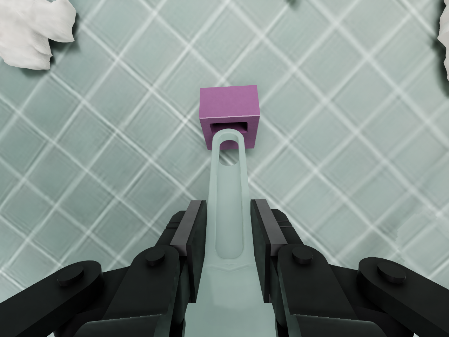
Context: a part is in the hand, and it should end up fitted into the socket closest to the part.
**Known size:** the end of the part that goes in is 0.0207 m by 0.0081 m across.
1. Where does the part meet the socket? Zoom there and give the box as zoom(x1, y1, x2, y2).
zoom(130, 70, 300, 240)
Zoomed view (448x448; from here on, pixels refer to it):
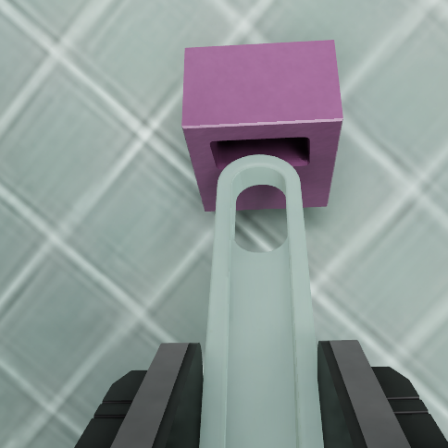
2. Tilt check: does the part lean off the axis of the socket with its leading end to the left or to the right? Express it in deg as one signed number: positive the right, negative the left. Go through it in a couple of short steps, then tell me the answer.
Leading end at (260,163)
50 mm back along its center line: (261,340)
If it were straight, that would be at (267,354)
The difference has a component of 5.0 px to the left
At about 4.71 px/mm, that's 5.0 / 4.71 = 1.1 mm
Its back end leans asin(1.1 / 50) = 1° that way, so its leading end points to the right
=> +1
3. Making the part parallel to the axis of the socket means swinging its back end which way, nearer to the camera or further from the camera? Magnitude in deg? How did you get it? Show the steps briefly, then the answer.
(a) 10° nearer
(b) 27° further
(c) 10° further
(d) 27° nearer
If it were straight, the part would be seen about 56° from end-on
It's seen about 46° from end-on
Its back end leans 56 - 46 = 10° nearer to the camera, so its leading end points further from the camera
=> c
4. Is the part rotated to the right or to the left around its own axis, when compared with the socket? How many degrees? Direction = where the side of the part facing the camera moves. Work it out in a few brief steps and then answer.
Across its leading end, its midline runs from (239,164) to (281,163)
Matched to the socket, that would run from (239,164) to (281,162)
So it's rolled about 1° to the right
=> right, 1°
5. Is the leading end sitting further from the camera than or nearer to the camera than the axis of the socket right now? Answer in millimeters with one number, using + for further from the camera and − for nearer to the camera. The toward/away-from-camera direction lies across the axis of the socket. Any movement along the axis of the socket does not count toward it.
+2.6
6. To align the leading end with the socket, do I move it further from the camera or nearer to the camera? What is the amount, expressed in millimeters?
nearer, 2.6 mm
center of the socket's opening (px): (261,154)
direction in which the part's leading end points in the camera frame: [0.01, -0.83, 0.56]
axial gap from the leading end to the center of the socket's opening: 1.1 mm
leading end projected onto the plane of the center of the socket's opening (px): (260,160)
